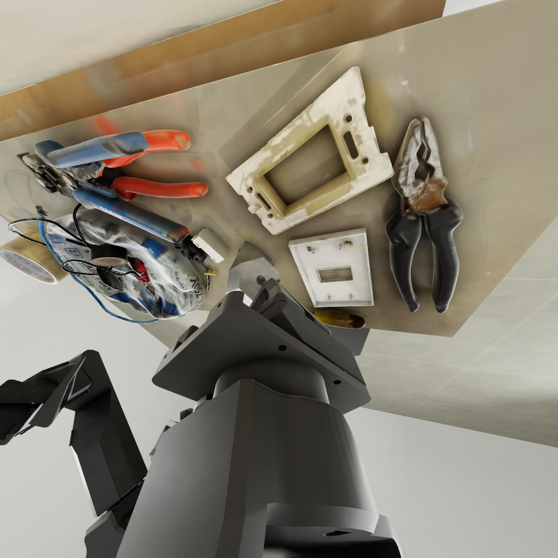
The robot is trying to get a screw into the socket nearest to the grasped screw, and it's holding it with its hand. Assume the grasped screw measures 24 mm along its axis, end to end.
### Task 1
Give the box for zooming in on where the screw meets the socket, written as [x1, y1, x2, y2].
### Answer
[230, 230, 330, 330]
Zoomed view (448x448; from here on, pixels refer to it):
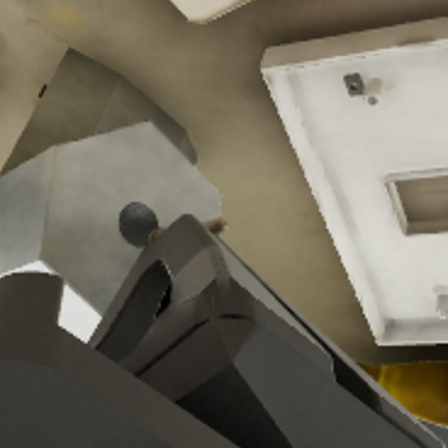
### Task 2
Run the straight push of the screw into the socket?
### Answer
Not yet. Move the screw 5 mm toward the top of the picture and 3 mm away from the viewer. Then push it straight in.
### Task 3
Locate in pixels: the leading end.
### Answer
(158, 243)
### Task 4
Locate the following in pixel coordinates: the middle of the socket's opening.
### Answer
(138, 224)
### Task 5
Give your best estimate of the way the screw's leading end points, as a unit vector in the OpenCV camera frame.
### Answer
[-0.59, 0.18, 0.79]
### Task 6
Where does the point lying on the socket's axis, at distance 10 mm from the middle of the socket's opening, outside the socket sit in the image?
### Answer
(162, 216)
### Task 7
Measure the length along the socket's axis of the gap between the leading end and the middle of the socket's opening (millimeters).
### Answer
9 mm
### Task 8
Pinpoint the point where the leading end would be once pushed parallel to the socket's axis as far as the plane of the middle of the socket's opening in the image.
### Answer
(136, 250)
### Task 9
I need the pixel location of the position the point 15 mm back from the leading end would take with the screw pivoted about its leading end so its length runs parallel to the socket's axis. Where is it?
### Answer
(196, 230)
